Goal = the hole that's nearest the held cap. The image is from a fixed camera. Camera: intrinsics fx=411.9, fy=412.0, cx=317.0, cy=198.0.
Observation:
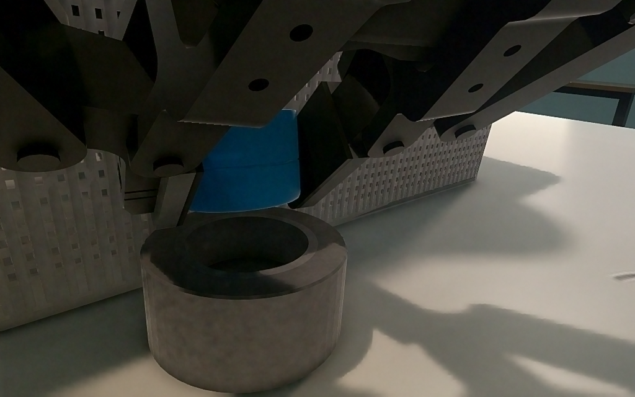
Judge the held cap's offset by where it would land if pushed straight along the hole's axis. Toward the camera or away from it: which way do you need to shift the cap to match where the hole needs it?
Toward
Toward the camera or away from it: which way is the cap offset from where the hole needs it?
Away
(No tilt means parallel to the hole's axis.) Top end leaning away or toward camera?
away
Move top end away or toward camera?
toward
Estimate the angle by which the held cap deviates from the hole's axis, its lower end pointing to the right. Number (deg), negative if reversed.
+5
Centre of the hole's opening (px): (248, 240)
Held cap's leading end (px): (243, 201)
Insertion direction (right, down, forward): [-0.06, 0.94, 0.34]
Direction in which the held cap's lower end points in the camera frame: [0.06, 0.98, 0.17]
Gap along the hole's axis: 10.5 mm
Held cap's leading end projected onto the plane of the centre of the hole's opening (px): (243, 235)
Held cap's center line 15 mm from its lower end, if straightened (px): (243, 149)
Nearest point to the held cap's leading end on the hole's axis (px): (248, 206)
